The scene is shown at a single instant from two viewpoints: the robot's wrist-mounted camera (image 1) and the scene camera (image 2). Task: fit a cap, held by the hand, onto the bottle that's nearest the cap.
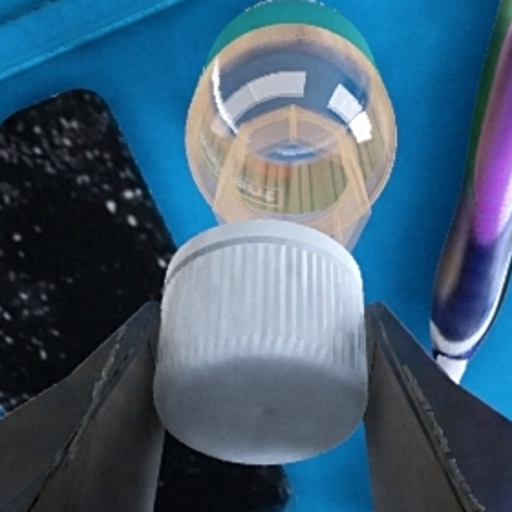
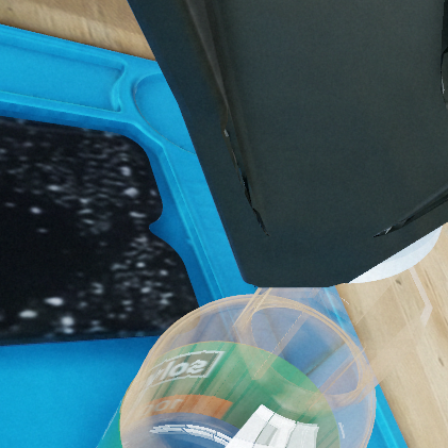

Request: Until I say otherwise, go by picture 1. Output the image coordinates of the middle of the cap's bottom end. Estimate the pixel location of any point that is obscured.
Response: [263, 286]
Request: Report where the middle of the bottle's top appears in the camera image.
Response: [291, 211]
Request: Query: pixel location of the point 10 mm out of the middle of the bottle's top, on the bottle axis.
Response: [291, 234]
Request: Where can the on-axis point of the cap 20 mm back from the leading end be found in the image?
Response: [260, 392]
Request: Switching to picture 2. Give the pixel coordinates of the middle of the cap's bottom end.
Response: [336, 201]
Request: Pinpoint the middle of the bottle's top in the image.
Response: [362, 283]
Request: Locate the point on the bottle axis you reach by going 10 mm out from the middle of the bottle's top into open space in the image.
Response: [394, 245]
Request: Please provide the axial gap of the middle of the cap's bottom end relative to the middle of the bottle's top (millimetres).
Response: 9.8 mm
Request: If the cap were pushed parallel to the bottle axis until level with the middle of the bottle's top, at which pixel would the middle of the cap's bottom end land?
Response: [307, 242]
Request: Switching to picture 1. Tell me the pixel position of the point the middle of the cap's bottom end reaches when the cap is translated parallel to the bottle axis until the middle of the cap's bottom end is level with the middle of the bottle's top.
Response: [264, 261]
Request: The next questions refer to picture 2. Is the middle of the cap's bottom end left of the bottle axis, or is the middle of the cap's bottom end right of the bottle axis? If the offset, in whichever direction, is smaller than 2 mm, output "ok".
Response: left
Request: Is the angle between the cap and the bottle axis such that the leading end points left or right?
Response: right
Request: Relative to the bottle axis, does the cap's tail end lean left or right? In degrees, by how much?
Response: left, 22°
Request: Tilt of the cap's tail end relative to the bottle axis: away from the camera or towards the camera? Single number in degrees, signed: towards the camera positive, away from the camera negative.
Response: 11
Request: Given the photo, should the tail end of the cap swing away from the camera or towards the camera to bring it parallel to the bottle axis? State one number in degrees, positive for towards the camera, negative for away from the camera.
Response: -11
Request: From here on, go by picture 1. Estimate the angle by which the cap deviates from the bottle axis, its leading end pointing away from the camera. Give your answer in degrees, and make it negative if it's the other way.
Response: -24
